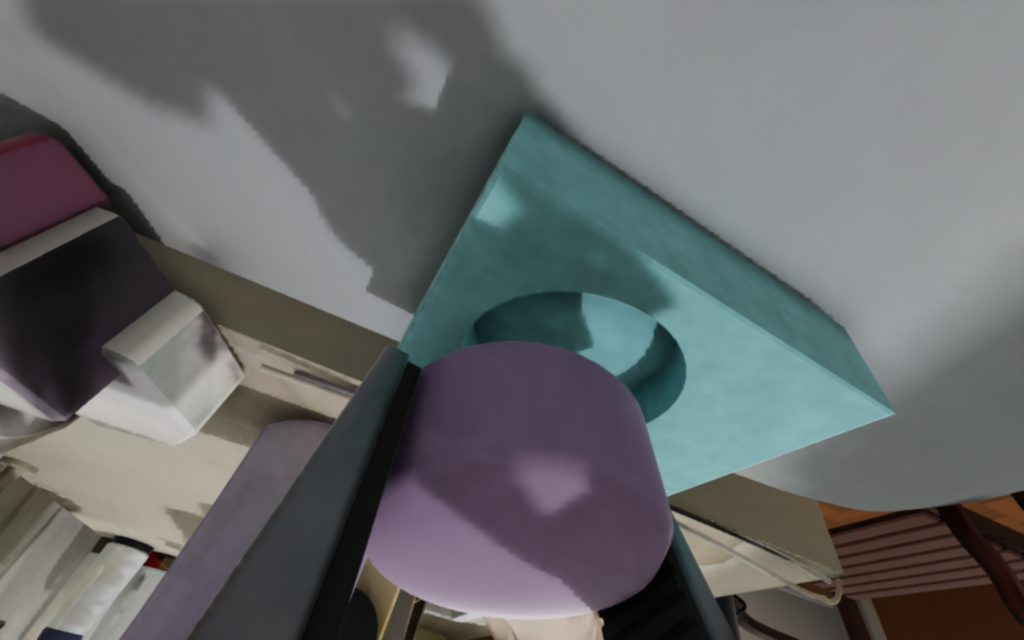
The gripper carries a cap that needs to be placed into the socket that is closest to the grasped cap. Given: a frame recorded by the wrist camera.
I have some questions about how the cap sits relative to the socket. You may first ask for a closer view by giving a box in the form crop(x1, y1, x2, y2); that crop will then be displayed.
crop(430, 110, 960, 640)
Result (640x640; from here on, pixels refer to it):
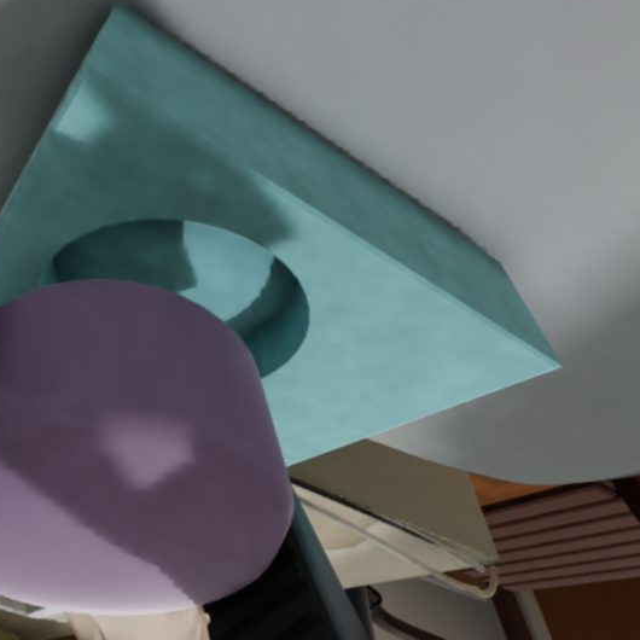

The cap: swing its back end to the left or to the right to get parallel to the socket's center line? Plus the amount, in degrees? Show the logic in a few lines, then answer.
Leading end at (104, 392)
20 mm back along its center line: (99, 498)
If it were straight, that would be at (83, 505)
The difference has a component of 15.0 px to the right
At about 6.43 px/mm, that's 15.0 / 6.43 = 2.3 mm
Its back end leans asin(2.3 / 20) = 7° that way, so its leading end points to the left
=> left, 7°

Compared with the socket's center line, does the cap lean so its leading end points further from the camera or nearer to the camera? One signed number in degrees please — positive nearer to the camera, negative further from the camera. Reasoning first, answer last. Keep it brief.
If it were straight, the cap would be seen about 61° from end-on
It's seen about 51° from end-on
Its back end leans 61 - 51 = 10° nearer to the camera, so its leading end points further from the camera
=> -10

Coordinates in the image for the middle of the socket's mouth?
(165, 321)

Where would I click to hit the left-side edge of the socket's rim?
(36, 302)

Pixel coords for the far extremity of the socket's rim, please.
(152, 390)

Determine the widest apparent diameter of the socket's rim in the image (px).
273 px

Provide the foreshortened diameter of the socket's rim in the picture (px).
172 px

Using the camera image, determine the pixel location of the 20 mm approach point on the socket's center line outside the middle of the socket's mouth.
(157, 407)

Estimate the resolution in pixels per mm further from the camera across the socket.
2.9

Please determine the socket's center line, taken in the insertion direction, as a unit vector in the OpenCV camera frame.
[0.17, -0.68, 0.71]

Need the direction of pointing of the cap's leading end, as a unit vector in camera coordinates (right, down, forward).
[0.05, -0.57, 0.82]

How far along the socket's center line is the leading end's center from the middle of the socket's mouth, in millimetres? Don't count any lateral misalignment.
19.2 mm

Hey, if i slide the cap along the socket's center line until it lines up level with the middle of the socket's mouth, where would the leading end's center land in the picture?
(119, 313)
